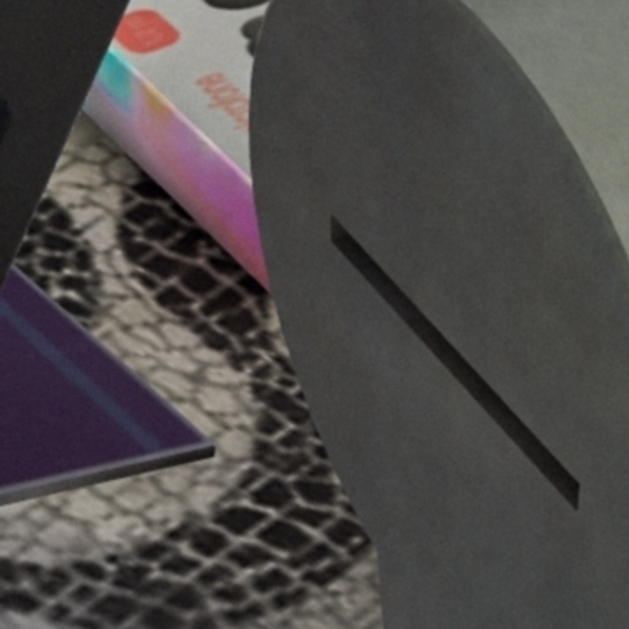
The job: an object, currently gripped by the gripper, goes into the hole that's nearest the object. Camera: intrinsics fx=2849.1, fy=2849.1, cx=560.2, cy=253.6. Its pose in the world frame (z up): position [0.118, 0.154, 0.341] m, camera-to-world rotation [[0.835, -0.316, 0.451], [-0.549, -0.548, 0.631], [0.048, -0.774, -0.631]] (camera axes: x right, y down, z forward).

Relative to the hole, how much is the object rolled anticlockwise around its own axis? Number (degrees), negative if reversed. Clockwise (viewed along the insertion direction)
10
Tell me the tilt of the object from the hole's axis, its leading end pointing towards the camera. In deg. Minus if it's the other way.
-9
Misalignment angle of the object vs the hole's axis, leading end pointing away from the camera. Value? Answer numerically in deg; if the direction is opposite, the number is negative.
9
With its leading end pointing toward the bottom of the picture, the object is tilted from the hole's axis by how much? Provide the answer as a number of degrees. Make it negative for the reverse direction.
8
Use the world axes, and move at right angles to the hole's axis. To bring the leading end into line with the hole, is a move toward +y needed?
no
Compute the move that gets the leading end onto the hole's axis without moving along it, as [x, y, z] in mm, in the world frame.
[0.0, -31.7, 9.6]
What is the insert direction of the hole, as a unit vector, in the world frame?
[1.00, 0.00, 0.00]
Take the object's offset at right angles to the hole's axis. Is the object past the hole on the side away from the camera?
Yes
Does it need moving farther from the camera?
No.
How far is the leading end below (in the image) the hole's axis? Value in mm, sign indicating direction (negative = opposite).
-15.6
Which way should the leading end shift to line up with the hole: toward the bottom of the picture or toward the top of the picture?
down
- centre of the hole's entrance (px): (448, 355)
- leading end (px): (107, 354)
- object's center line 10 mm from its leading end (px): (37, 368)
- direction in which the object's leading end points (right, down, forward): [0.80, -0.16, 0.57]
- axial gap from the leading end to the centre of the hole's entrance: 32.4 mm
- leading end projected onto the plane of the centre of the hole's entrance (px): (323, 274)
